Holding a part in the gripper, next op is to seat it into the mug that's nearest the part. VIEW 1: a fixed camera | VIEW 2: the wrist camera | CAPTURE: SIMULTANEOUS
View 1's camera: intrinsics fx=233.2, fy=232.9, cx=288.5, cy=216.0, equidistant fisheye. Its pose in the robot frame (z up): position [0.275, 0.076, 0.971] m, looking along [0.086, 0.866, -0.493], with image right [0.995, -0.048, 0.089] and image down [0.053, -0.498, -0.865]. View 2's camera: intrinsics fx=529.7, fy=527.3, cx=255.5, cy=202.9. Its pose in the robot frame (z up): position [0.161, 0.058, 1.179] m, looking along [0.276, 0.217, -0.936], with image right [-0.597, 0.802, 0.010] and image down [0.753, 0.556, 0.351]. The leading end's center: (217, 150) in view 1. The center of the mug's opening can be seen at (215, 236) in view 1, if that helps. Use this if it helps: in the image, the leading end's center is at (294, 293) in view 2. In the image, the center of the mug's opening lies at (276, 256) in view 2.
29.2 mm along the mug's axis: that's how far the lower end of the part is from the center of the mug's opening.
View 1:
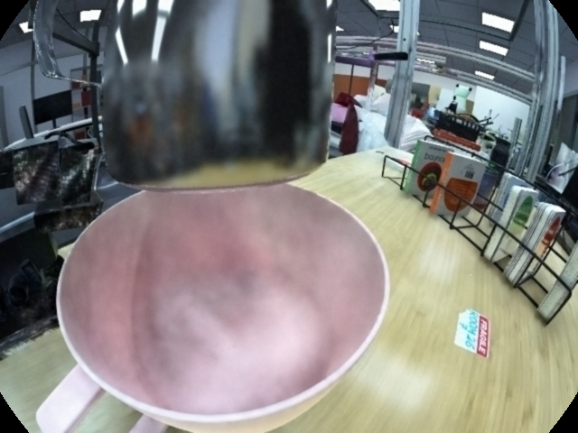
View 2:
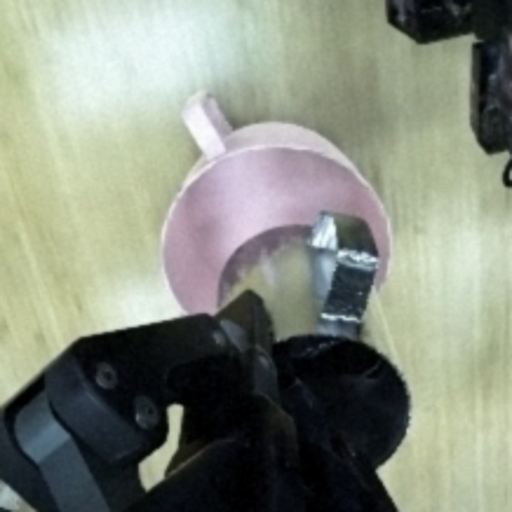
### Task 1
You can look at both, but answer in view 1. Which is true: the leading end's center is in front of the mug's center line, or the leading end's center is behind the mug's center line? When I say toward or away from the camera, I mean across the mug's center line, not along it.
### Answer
Behind
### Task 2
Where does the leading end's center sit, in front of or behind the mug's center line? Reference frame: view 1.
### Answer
Behind
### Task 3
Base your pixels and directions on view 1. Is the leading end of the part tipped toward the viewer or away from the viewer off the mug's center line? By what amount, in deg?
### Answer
0°
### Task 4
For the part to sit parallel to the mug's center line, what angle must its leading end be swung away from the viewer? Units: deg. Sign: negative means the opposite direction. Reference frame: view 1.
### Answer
0
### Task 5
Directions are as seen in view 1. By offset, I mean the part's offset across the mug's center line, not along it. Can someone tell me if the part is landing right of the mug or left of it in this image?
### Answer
It's landing right of it.
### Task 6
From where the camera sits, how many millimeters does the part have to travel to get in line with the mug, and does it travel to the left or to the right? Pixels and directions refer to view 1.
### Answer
2.4 mm, to the left
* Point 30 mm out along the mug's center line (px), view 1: (209, 156)
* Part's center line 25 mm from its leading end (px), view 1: (218, 78)
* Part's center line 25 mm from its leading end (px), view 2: (298, 321)
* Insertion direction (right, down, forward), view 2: [-0.01, -0.35, 0.94]
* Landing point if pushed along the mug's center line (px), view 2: (290, 266)
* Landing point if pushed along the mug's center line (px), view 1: (220, 222)
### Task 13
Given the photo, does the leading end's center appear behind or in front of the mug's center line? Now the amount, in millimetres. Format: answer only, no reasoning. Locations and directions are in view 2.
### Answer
6.7 mm behind
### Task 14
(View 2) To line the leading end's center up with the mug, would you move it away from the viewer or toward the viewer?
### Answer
Toward
